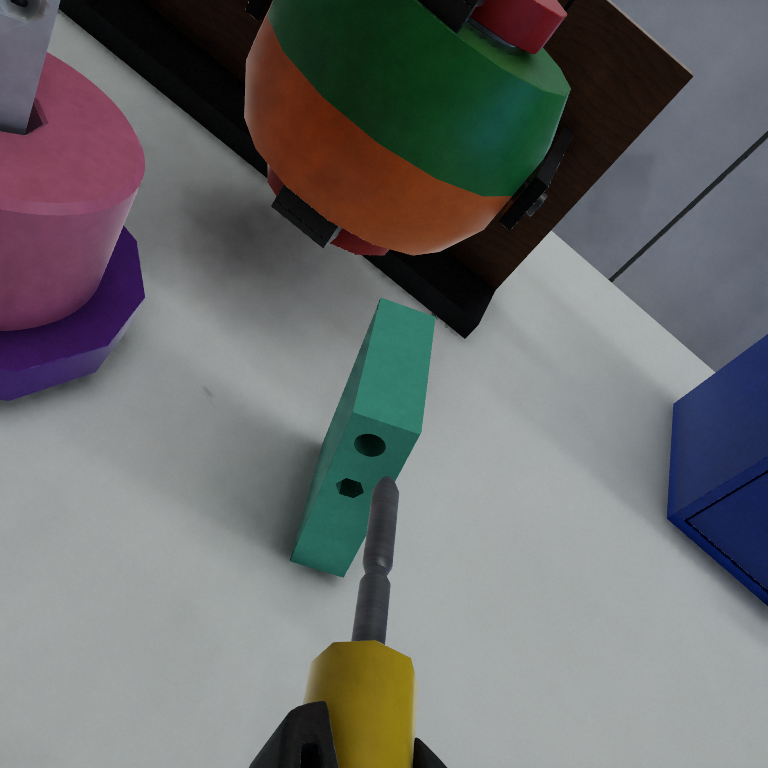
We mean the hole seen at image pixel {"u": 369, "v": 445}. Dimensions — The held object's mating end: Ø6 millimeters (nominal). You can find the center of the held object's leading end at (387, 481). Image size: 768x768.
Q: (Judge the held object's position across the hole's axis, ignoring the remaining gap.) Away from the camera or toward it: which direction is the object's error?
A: Toward the camera.

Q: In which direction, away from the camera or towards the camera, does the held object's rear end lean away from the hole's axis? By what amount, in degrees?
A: towards, 6°

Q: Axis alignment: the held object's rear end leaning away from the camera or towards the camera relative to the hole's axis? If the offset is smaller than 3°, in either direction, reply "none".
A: towards

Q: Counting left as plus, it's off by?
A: -6 mm

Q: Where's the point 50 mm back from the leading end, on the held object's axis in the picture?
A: (363, 684)

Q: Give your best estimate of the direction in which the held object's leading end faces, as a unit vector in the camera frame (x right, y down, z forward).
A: [0.08, -0.55, 0.83]

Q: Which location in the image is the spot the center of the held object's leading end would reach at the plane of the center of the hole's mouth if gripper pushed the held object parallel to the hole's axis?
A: (395, 430)
